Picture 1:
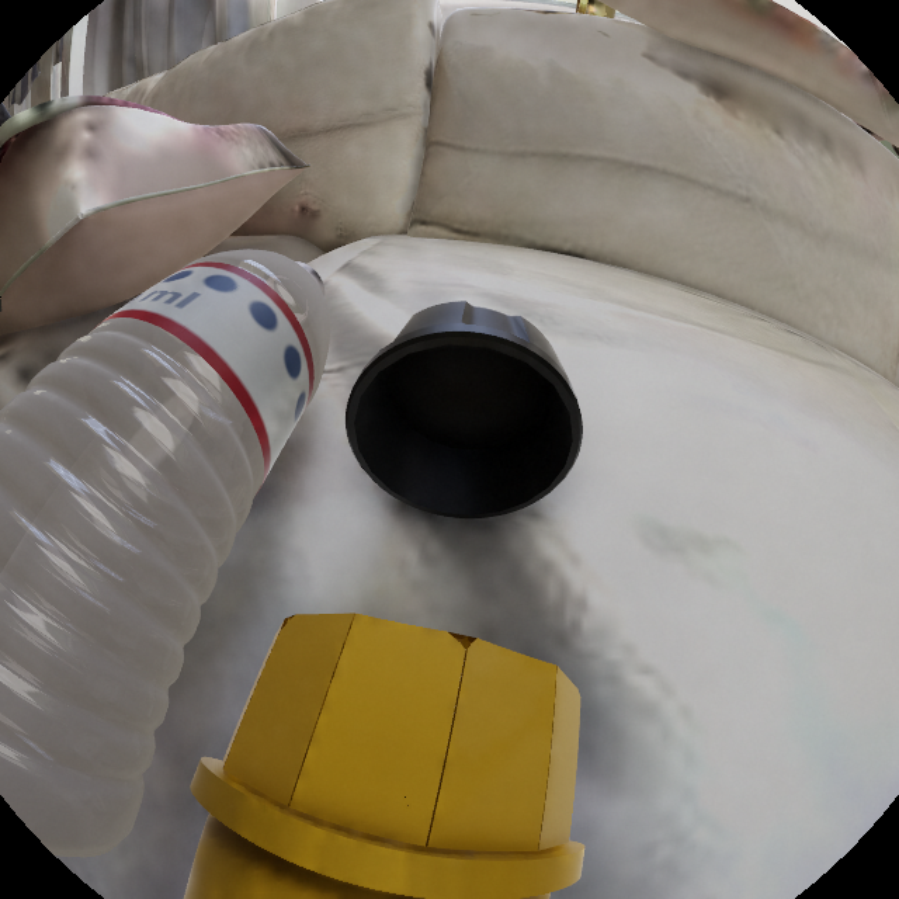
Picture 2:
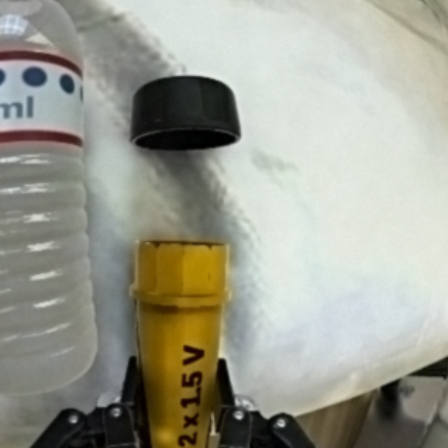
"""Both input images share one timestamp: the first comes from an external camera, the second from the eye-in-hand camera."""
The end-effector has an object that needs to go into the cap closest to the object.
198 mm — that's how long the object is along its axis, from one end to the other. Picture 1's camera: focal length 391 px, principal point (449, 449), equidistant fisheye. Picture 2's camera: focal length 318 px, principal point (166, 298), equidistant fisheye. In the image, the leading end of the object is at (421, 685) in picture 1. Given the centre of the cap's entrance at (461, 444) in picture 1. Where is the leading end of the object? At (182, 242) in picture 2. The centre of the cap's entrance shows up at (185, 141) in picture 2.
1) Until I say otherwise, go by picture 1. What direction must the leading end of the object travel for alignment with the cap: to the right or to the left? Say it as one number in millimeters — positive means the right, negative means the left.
1.8
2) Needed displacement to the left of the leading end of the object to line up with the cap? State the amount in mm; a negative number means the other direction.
-1.8
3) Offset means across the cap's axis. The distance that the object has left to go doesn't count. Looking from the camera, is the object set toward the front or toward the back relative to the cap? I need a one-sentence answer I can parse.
It is set toward the back.
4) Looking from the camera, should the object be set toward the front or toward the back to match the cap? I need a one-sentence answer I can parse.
It should be set toward the front.
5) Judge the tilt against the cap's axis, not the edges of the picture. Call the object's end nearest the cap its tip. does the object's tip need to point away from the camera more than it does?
no
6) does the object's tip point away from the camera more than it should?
yes
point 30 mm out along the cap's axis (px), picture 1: (448, 565)
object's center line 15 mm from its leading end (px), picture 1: (399, 778)
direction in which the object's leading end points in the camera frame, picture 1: [0.18, -0.62, 0.76]
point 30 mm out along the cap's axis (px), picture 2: (188, 203)
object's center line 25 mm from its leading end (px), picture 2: (180, 293)
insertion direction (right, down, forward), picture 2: [-0.04, -0.96, -0.27]
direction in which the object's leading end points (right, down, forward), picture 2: [0.03, -0.98, -0.21]
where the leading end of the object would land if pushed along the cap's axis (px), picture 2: (178, 143)
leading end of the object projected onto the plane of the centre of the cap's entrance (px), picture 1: (451, 460)
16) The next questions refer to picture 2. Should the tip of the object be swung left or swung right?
It should be swung left.
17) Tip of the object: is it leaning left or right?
Right.
